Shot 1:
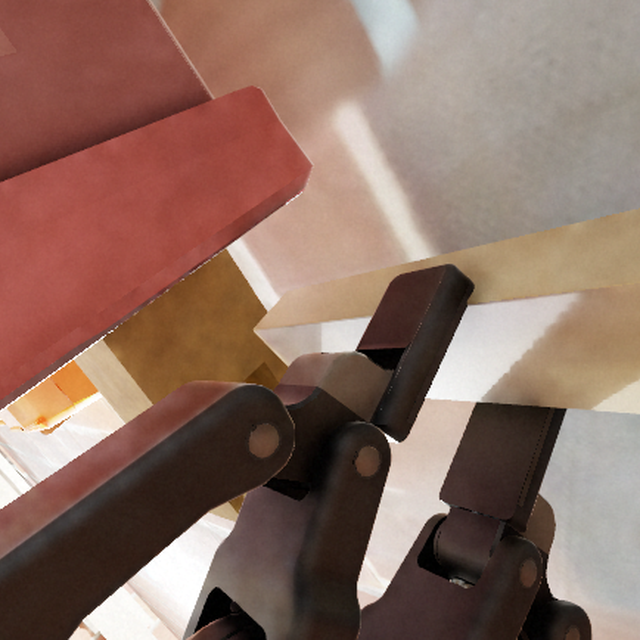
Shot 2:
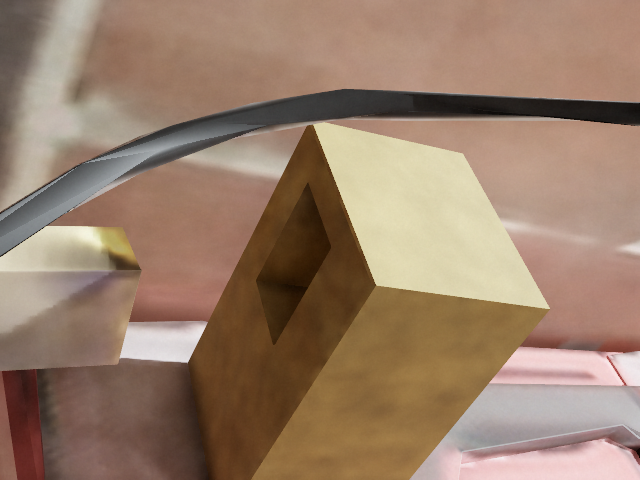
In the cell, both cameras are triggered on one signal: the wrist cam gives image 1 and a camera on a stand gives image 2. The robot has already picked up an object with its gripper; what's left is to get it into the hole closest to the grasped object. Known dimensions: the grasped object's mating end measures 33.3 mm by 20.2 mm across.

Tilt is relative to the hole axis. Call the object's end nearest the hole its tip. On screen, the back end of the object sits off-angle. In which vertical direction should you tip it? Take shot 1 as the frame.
Up

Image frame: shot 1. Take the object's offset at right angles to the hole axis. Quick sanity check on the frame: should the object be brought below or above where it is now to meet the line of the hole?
Below

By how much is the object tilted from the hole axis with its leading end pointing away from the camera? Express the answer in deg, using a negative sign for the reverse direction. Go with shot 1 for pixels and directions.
7.4

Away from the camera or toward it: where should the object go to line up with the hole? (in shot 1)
Away from it

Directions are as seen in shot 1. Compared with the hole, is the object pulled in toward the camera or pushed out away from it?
Pulled in

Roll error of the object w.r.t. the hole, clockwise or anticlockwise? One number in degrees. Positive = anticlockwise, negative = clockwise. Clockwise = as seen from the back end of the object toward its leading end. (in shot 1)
9.5

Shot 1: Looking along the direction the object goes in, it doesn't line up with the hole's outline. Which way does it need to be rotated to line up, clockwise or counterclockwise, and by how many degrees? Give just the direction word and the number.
clockwise 9.5
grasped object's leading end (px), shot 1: (298, 340)
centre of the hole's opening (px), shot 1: (268, 414)
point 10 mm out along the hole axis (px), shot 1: (281, 415)
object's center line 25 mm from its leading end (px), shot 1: (333, 338)
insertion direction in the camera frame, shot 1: [-0.68, 0.13, 0.72]
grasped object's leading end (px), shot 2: (121, 296)
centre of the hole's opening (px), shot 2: (290, 265)
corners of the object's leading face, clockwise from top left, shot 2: (123, 227), (142, 270), (118, 365), (102, 320)
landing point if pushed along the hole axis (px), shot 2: (244, 310)
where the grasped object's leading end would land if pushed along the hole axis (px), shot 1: (247, 346)

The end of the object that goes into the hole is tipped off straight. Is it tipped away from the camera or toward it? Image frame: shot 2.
away

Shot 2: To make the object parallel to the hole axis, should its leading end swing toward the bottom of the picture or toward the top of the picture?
down

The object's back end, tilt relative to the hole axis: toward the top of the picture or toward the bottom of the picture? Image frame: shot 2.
down
